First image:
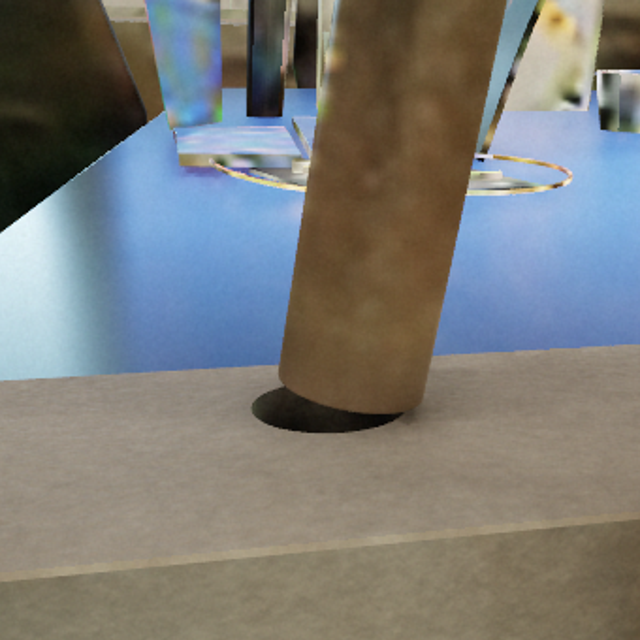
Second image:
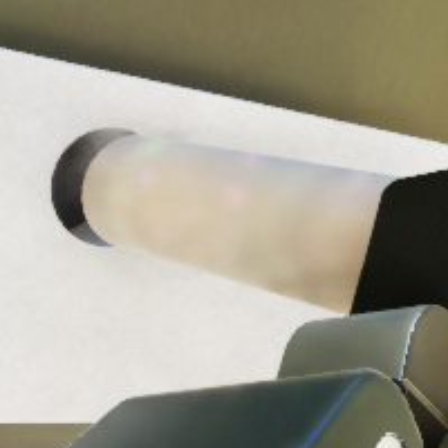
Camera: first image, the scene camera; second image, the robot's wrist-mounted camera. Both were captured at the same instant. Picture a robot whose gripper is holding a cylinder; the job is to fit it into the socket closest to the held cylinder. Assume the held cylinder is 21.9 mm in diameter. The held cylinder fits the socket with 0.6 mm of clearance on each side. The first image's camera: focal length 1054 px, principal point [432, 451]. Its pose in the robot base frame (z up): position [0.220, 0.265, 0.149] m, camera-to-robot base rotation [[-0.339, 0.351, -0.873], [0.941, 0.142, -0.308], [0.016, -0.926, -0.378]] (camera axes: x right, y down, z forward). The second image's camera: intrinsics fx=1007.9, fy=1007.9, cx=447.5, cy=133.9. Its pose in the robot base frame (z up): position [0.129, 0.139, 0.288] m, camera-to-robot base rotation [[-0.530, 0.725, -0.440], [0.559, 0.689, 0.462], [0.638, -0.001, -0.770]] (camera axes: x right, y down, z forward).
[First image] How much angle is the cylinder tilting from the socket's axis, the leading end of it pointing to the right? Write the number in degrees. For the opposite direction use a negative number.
-10

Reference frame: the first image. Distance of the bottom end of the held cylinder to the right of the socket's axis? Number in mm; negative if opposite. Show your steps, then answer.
Leading end at [351, 385], socket at [329, 405]
Gap along the axis ≈ 3.0 mm
Pushed straight in, it lands at [351, 404]
Its miss has a component of 21.8 px to the right
Scale that way ≈ 6.68 px/mm
Offset = 21.8 / 6.68 = 3.3 mm
Answer: 3.3

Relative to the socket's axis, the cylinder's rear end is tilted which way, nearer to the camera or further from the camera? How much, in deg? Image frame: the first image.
2° nearer
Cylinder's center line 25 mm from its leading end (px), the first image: [380, 220]
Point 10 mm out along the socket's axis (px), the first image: [328, 341]
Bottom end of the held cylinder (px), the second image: [134, 190]
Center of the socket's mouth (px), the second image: [111, 187]
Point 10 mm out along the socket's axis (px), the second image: [132, 189]
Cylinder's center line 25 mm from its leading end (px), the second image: [211, 208]
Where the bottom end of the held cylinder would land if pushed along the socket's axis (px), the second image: [127, 190]
